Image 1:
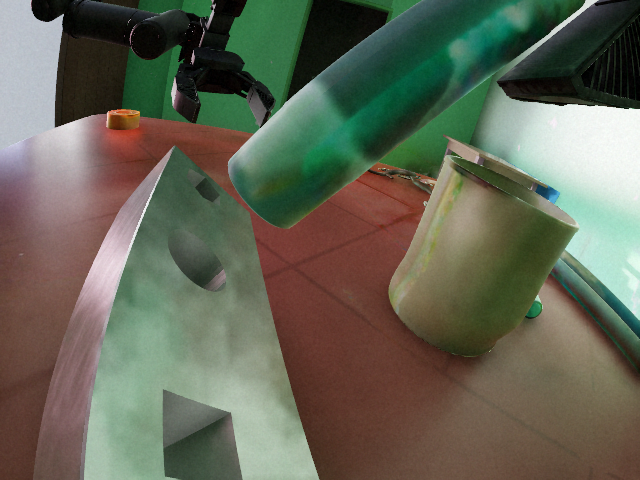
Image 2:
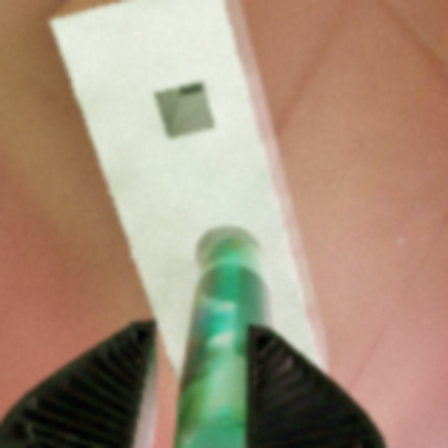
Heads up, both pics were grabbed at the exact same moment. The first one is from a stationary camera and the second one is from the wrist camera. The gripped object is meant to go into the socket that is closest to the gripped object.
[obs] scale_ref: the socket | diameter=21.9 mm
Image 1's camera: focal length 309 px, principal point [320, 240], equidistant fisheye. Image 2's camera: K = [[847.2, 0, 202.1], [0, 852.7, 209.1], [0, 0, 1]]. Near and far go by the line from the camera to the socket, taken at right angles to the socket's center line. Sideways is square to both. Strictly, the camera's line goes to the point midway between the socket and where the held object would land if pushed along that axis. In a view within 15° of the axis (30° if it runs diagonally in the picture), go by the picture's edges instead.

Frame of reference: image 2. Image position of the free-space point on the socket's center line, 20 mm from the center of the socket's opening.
[224, 287]

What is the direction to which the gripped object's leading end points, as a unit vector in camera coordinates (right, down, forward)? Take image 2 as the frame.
[0.06, -0.33, 0.94]

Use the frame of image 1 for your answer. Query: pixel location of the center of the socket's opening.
[198, 259]

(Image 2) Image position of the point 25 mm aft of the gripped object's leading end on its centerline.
[232, 304]

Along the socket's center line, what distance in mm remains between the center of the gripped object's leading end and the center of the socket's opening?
28 mm

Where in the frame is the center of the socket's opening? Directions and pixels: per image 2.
[228, 255]

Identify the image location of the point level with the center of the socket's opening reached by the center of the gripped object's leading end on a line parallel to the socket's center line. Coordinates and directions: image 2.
[238, 221]

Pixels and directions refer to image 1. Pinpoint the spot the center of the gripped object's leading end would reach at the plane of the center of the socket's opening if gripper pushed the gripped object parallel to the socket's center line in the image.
[176, 272]

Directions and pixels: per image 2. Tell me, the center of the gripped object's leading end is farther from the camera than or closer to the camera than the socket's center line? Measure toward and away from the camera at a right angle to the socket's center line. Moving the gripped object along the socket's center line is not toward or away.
closer

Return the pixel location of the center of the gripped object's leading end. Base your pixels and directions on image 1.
[259, 194]

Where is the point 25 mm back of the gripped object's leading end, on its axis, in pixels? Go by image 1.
[350, 116]

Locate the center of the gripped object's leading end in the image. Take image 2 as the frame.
[234, 266]

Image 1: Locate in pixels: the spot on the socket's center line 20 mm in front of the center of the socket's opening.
[247, 213]

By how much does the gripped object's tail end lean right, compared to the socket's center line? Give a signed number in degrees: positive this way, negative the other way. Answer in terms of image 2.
1

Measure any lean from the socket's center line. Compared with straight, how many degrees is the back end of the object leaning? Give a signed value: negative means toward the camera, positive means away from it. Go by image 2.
-8°

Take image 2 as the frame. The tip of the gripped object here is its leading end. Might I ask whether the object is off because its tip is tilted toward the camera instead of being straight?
No
